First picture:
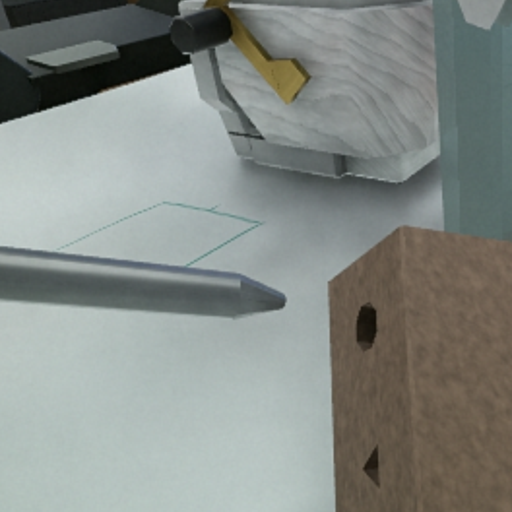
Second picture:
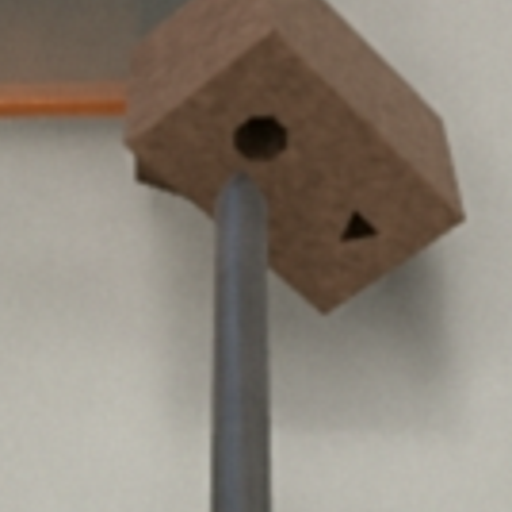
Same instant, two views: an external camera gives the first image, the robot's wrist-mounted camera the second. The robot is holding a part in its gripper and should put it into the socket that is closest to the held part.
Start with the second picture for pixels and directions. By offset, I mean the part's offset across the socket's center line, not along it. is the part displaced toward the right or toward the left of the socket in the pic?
toward the left
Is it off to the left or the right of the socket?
left
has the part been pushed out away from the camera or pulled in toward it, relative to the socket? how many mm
pulled in toward the camera, 1.8 mm
